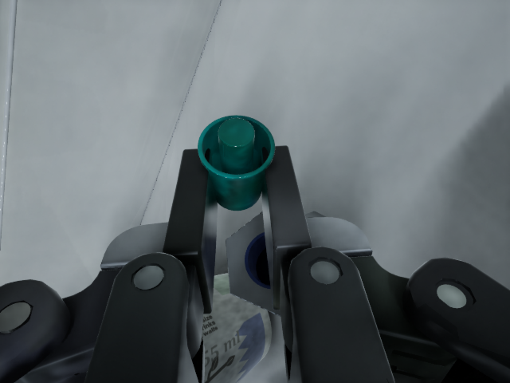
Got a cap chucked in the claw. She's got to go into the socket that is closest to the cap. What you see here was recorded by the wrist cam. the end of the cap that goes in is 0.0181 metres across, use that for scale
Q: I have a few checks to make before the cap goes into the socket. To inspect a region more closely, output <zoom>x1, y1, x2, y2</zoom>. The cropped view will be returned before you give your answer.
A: <zoom>120, 100, 400, 380</zoom>
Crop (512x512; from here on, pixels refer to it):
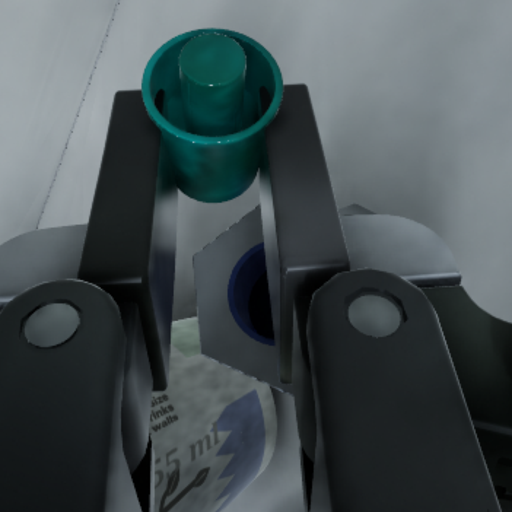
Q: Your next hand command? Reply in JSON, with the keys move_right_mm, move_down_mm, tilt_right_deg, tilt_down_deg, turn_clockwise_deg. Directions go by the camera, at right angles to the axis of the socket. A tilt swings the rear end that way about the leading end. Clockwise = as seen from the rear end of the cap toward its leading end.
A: {"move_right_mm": 7.0, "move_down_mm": 16.1, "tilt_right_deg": -13, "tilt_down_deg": 6, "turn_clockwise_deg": 0}
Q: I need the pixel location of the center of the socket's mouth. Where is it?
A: [280, 290]
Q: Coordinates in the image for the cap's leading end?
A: [213, 162]
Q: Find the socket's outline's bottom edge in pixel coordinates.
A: [281, 339]
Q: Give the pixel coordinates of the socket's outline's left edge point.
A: [233, 292]
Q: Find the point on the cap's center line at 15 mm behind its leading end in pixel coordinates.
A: [213, 113]
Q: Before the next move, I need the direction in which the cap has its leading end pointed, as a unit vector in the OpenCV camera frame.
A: [-0.04, 0.47, 0.88]
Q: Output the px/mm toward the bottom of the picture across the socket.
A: 5.1
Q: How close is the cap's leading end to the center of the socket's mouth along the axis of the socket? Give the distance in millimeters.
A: Unclear from nearly end-on: roughly 20 to 34 mm. A look from the side would help.
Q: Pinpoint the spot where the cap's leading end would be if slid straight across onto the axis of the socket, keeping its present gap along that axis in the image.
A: [255, 255]
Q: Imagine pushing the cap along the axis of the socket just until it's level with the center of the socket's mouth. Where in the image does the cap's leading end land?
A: [245, 214]
